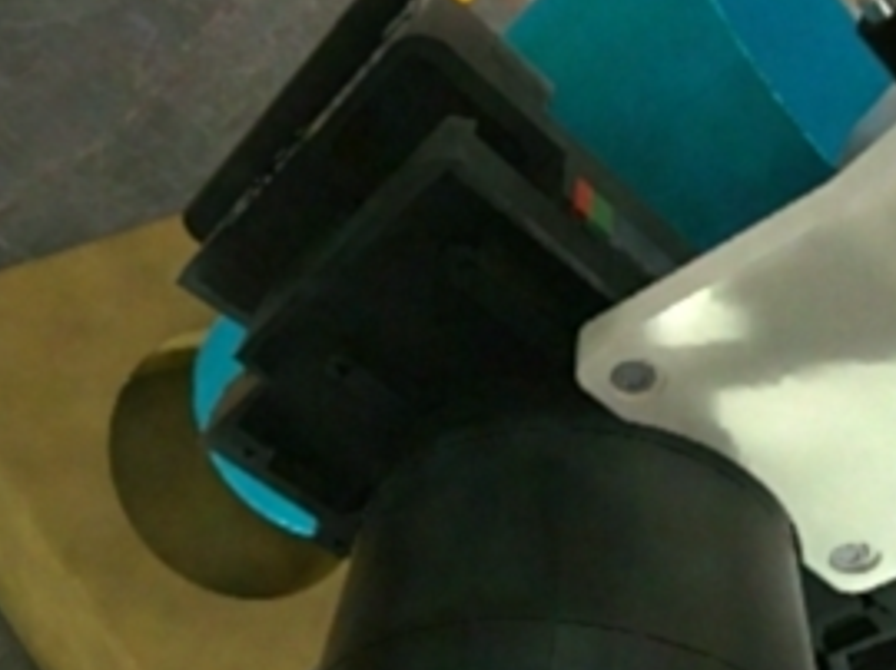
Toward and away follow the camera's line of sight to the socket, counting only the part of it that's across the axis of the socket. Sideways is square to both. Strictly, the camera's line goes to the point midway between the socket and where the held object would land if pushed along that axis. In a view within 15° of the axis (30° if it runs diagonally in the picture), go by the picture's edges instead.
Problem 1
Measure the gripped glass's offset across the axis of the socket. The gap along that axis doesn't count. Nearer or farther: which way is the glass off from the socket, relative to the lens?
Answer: Farther
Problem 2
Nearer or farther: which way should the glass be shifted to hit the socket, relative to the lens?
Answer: Nearer
